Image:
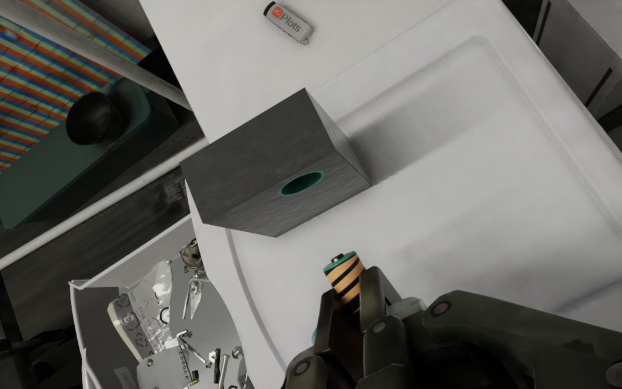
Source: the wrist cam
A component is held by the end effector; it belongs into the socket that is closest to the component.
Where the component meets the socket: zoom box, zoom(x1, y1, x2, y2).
zoom(200, 110, 380, 290)
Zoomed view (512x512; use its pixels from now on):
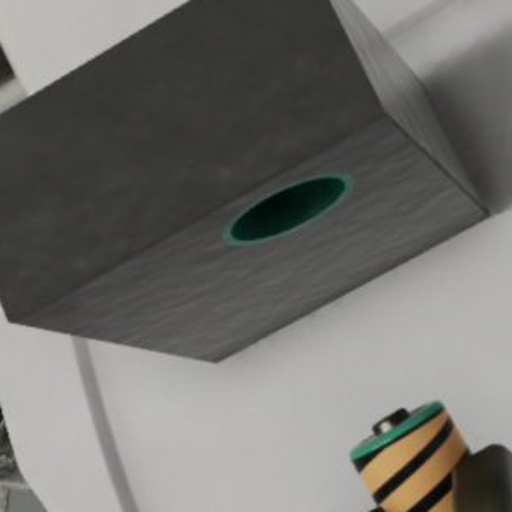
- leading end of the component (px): (387,416)
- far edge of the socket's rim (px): (296,226)
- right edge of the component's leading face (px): (431,390)
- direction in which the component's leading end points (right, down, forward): [-0.51, -0.86, 0.08]
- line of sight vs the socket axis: 72 degrees
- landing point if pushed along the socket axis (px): (286,199)
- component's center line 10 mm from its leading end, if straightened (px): (420,487)

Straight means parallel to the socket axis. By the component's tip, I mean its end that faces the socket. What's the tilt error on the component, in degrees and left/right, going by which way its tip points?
6° left

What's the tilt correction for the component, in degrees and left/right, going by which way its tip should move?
6° right

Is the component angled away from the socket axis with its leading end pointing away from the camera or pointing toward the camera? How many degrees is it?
12 degrees toward

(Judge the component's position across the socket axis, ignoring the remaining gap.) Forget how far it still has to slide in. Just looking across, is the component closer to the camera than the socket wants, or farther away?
closer

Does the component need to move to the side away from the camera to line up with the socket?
Yes
